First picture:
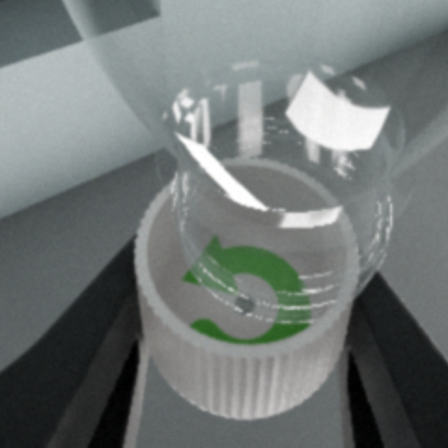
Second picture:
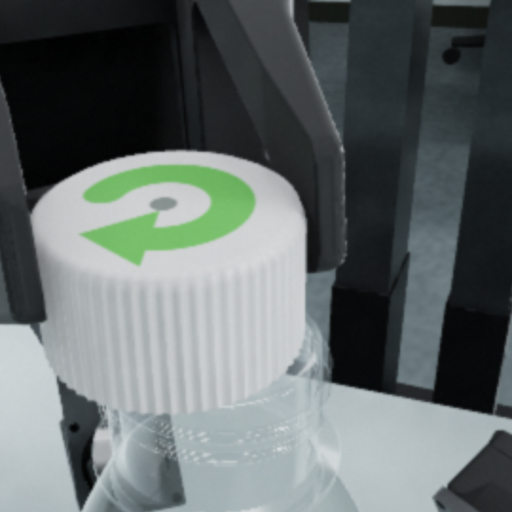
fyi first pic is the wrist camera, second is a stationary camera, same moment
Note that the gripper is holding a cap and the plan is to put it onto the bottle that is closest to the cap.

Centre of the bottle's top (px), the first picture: (279, 230)
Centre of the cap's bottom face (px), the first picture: (246, 242)
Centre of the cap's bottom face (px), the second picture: (172, 328)
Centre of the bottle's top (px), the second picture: (211, 339)
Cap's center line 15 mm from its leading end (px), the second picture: (164, 220)
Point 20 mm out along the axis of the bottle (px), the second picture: (205, 190)
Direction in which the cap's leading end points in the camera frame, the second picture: [0.08, 0.83, 0.55]
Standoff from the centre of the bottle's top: 0.002 m
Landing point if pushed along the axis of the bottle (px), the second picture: (173, 342)
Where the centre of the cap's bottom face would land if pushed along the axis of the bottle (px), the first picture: (247, 233)

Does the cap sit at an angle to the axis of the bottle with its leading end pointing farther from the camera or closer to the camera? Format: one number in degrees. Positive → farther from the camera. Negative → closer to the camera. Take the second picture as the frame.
1

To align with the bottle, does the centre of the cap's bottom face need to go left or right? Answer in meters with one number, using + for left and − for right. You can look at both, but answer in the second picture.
-0.005

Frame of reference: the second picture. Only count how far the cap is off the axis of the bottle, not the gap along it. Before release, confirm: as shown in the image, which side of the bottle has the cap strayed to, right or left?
Left
